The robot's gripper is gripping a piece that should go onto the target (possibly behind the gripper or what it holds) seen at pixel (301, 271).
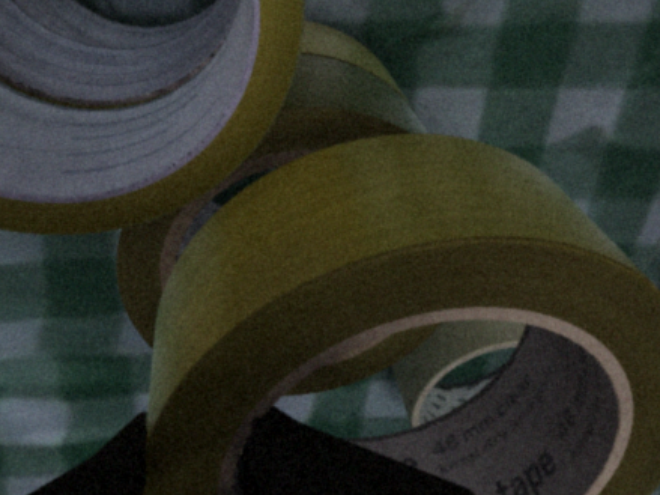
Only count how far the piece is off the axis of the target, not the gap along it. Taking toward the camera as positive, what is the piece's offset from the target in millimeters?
2 mm
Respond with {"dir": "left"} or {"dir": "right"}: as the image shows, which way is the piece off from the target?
{"dir": "right"}
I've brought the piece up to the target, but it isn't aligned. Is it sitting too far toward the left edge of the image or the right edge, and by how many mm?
The right edge, 18 mm
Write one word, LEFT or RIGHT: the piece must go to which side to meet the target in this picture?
LEFT
